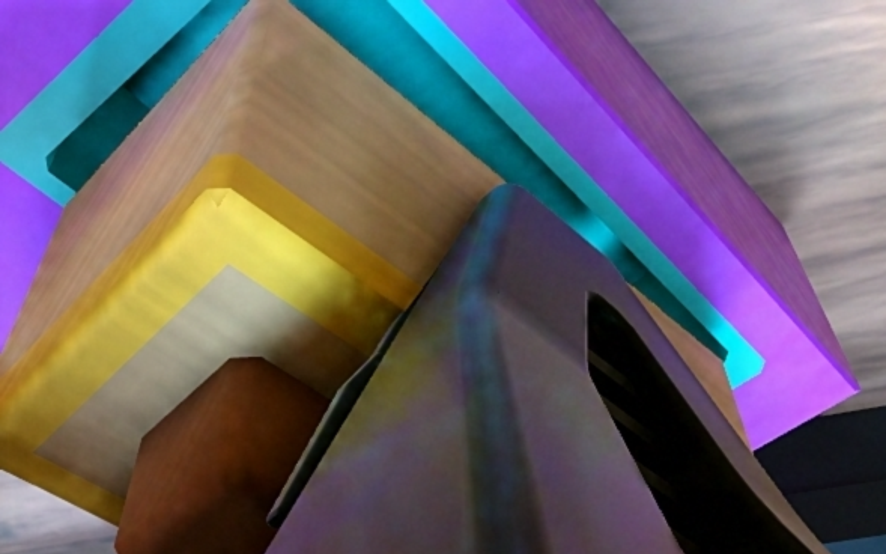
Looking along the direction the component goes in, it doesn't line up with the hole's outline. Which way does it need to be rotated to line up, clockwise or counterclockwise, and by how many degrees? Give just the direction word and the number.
clockwise 4.8
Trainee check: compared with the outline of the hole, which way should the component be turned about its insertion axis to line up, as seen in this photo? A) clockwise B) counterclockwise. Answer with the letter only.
A
